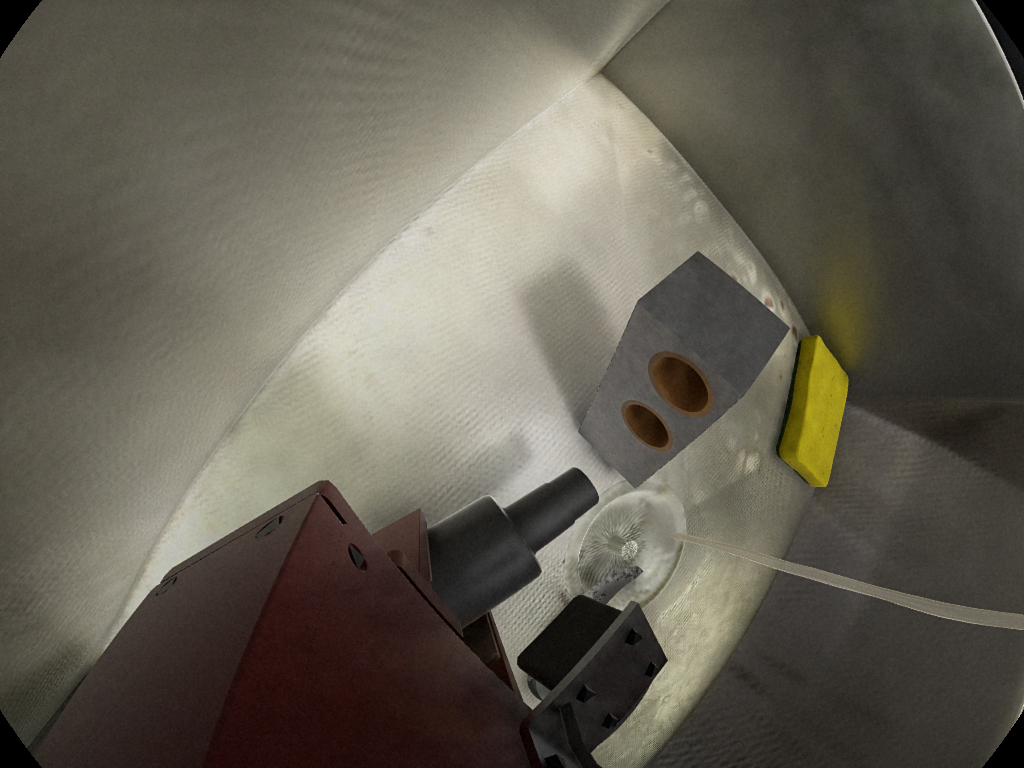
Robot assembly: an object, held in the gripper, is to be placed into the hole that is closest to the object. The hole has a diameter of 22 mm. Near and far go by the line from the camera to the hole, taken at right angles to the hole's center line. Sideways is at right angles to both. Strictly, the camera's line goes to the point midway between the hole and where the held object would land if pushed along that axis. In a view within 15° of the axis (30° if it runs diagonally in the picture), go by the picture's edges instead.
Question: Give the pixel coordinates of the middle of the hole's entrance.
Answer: [646, 426]
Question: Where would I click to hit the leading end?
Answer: [586, 484]
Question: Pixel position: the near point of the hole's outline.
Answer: [656, 416]
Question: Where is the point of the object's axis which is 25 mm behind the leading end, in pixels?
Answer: [533, 521]
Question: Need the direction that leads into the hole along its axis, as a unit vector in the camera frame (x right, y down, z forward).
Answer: [0.74, -0.58, 0.34]
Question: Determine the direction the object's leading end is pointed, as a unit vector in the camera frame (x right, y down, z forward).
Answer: [0.83, -0.51, 0.23]
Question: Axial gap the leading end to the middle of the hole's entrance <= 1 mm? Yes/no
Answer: no
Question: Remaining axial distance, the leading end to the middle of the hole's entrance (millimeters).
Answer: 32 mm
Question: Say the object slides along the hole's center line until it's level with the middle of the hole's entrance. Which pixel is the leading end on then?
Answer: [638, 432]
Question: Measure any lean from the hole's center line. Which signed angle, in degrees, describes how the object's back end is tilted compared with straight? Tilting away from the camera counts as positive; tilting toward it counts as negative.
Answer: +4.0°
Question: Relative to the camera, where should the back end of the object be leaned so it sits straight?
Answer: Toward the camera
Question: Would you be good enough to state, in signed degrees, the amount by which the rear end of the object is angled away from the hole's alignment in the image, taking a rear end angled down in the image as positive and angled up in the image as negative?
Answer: -7.8°
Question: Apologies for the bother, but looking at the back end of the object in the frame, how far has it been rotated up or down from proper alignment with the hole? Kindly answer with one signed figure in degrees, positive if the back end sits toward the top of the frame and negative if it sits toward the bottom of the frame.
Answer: +7.8°
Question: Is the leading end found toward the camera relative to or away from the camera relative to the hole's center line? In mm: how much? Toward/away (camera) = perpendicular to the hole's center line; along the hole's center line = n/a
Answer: 8 mm away
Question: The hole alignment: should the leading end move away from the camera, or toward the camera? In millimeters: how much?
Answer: 8 mm toward
